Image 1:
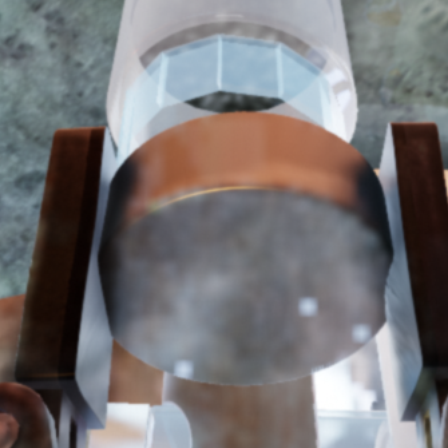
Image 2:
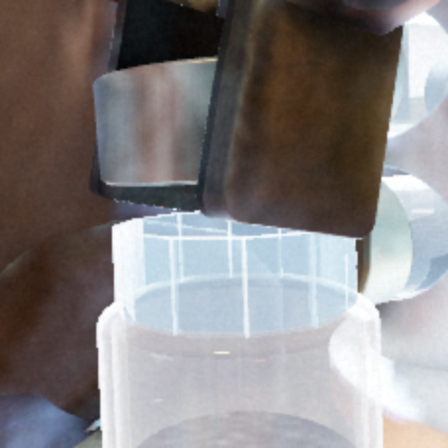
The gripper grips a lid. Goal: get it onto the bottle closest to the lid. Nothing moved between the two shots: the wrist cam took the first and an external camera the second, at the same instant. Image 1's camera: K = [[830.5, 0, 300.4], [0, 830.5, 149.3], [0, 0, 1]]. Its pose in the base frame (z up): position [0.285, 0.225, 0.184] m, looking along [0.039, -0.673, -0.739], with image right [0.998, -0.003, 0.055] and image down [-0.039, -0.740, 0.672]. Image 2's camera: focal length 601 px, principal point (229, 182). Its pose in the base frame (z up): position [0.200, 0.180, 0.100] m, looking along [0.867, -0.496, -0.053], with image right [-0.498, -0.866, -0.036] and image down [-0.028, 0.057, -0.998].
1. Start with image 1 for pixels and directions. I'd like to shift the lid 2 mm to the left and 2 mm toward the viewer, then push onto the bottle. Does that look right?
No. Tilt the lid's back end 2° away from the viewer, pivoting on its leading end. Then make that move, and push it straight on.

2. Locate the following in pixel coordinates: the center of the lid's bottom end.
(246, 220)

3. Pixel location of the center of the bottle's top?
(232, 176)

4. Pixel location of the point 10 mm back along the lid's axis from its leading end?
(246, 269)

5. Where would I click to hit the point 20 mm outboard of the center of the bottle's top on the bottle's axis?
(232, 275)

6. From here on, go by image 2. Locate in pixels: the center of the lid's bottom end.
(240, 173)

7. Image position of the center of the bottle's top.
(234, 221)

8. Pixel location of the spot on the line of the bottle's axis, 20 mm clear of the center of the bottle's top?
(229, 89)

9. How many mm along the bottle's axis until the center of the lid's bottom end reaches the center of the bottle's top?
7 mm

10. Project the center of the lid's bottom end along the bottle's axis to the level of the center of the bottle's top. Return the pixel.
(241, 218)

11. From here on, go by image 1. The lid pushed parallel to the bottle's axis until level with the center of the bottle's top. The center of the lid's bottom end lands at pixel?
(246, 186)

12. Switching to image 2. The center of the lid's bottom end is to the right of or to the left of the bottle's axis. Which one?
Right

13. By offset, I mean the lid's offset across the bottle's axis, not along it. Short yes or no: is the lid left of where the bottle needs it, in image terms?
No
